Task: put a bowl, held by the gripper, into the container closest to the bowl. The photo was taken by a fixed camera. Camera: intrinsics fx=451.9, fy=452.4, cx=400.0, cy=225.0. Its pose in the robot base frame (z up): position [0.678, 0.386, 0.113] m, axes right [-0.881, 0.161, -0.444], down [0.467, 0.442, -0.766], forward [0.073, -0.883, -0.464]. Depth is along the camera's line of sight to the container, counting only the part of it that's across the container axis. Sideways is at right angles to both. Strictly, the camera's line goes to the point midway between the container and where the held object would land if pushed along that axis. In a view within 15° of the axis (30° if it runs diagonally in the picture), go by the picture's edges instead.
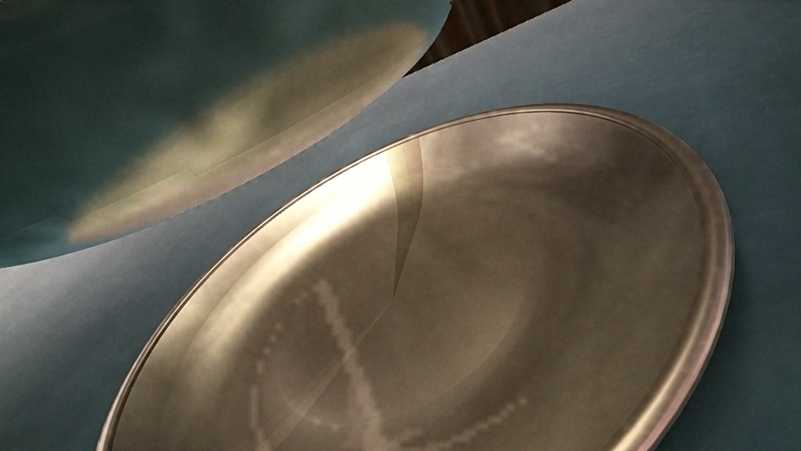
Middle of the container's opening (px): (365, 257)
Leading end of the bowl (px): (231, 137)
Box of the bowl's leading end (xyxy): [14, 51, 422, 270]
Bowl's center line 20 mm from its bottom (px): (169, 34)
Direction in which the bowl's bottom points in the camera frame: [0.37, 0.81, 0.46]
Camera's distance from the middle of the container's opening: 10.4 cm
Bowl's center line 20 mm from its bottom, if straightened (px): (160, 38)
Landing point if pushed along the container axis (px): (329, 273)
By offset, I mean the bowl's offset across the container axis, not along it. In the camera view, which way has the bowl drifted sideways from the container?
To the left
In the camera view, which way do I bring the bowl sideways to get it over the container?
To the right
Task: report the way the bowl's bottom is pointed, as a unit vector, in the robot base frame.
[0.09, 0.00, -1.00]
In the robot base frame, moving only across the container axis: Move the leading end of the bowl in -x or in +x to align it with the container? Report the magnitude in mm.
-x, 9.5 mm
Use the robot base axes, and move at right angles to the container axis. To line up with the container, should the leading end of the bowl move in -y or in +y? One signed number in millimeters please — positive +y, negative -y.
1.4
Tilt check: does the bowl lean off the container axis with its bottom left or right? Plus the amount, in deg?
Left, 5 degrees
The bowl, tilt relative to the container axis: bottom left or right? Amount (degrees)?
Left, 5 degrees
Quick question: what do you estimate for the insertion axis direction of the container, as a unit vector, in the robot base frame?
[0.00, 0.00, -1.00]
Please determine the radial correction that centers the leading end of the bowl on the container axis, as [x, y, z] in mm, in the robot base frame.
[-9.5, 1.4, 0.0]
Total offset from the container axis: 9.6 mm
